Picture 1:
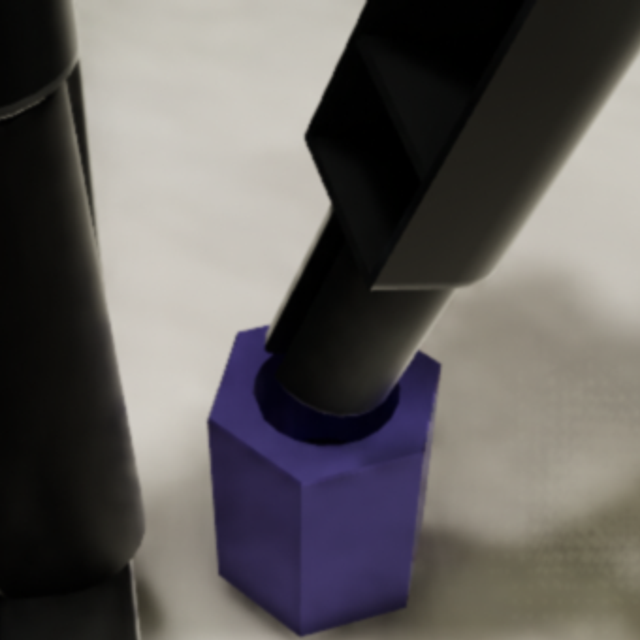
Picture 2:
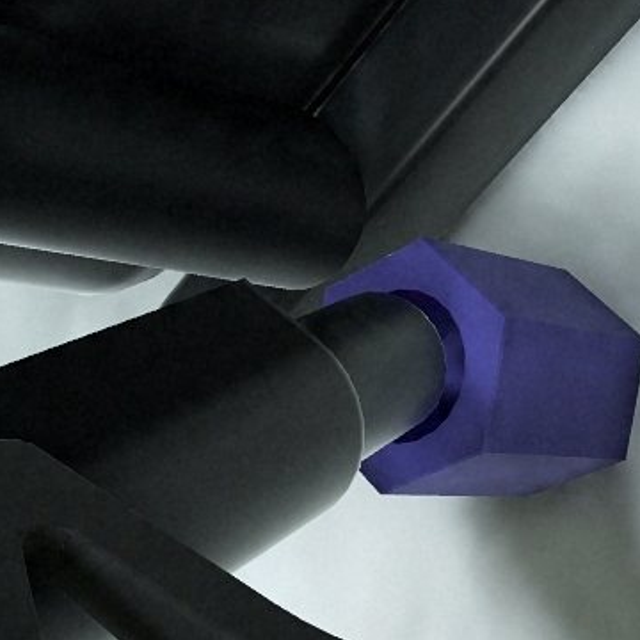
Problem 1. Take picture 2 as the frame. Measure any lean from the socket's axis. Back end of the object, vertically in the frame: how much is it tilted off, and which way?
17°, down
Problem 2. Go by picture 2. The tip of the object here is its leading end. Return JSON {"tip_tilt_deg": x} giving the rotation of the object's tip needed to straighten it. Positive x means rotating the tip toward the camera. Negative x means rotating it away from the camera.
{"tip_tilt_deg": 12}
